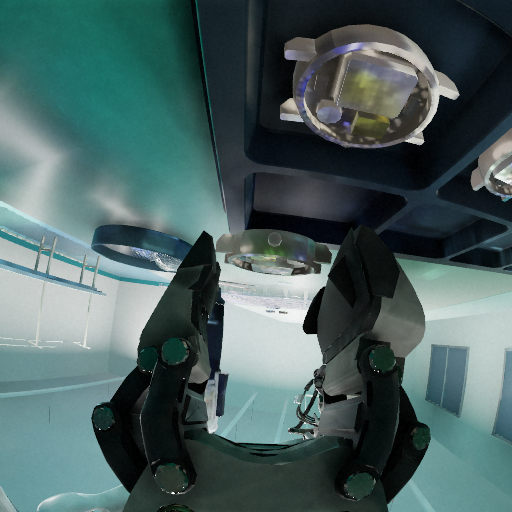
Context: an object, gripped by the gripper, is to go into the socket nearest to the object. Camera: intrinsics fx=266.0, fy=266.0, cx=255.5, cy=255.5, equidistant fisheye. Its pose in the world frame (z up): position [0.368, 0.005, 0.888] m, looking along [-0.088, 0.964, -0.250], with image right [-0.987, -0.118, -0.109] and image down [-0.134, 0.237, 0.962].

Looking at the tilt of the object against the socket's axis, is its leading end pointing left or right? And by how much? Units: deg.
Right, 1 degree
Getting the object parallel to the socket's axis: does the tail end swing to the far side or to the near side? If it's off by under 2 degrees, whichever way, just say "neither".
neither
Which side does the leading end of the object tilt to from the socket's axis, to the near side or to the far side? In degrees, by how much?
Near side, 1 degree
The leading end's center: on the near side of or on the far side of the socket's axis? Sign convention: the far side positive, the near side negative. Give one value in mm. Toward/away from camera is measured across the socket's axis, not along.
-7.1
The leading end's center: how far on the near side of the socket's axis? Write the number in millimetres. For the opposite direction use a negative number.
7.1
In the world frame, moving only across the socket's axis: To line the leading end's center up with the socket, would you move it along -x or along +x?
-x
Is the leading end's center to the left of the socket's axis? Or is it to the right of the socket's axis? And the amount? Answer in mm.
Left, 16.2 mm
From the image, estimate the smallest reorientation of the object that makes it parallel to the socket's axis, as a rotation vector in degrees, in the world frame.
[1, -1, 0]
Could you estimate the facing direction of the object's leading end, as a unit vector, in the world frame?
[-0.02, -0.01, -1.00]
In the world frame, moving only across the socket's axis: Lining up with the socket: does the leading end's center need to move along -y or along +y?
+y
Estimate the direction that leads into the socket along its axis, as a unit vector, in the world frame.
[0.00, 0.00, -1.00]
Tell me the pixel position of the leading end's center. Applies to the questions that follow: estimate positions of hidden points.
(274, 242)
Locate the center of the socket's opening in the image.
(314, 218)
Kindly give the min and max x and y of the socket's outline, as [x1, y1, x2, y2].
[245, 170, 412, 246]
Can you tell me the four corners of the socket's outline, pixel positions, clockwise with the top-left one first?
(245, 170), (412, 199), (352, 246), (245, 233)
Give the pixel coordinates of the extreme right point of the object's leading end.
(319, 246)
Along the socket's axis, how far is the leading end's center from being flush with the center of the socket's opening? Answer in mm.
15.0 mm
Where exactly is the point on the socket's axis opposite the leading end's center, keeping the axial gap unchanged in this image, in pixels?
(313, 250)
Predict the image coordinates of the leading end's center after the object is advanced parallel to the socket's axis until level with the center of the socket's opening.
(278, 209)
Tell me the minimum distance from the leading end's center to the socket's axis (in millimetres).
17.6 mm
